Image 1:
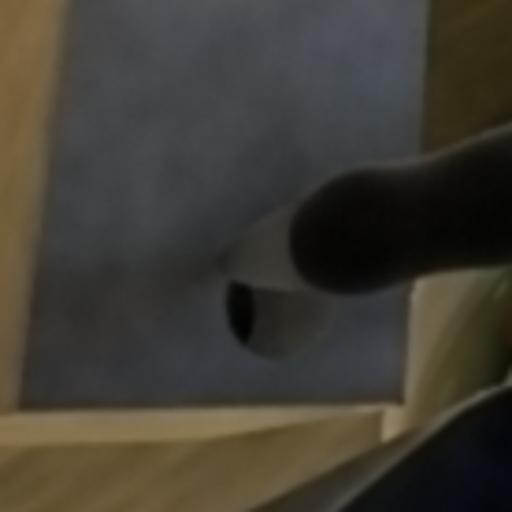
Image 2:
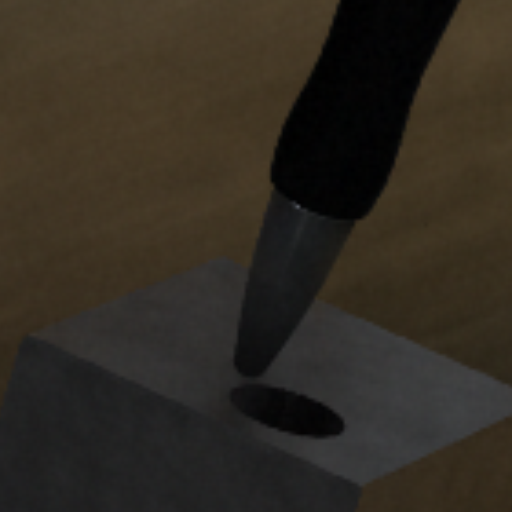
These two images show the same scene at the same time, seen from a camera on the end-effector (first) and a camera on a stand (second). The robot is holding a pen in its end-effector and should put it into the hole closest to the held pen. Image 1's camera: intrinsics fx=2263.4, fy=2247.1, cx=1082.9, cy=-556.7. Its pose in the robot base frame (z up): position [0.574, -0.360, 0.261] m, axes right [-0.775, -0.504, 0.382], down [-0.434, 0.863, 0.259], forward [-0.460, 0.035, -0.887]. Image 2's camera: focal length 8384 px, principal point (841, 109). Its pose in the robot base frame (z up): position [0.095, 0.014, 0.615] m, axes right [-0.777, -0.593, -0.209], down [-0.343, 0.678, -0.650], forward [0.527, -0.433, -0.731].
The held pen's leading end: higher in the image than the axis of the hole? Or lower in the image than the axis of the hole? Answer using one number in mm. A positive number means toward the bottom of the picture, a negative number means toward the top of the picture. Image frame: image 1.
-4.0
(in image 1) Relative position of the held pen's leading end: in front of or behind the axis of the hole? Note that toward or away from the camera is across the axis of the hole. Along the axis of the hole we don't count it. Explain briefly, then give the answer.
Image 1: leading end at (228, 262), hole at (285, 296)
Image 2: leading end at (246, 372), hole at (287, 411)
Let g be the gap along the axis, d the offset away from image 1's camera, and s the offset downward in image 1
s ≈ -4.0 mm
In image 1 it looks -4.1 mm out along the axis: 0.42 g + 0.91 d + 0.02 s = -4.1
In image 2 it looks 2.2 mm out along the axis: 0.94 g - 0.04 d - 0.34 s = 2.2
Solving: g = 0.7 mm, d = -4.7 mm
So: in front
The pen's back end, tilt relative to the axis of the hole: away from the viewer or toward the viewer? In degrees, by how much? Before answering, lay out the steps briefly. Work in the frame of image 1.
Leading end at (228, 262)
30 mm back along its center line: (425, 216)
If it were straight, that would be at (395, 215)
The difference has a component of 30.5 px away from the viewer
At about 12.1 px/mm, that's 30.5 / 12.1 = 2.5 mm
Its back end leans asin(2.5 / 30) = 5° that way, so its leading end points toward the viewer
So: 5° away
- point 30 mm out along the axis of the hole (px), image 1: (455, 253)
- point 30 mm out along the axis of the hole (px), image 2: (385, 94)
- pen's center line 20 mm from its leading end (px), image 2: (328, 171)
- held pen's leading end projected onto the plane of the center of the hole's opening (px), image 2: (244, 379)
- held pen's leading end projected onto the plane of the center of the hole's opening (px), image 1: (224, 263)
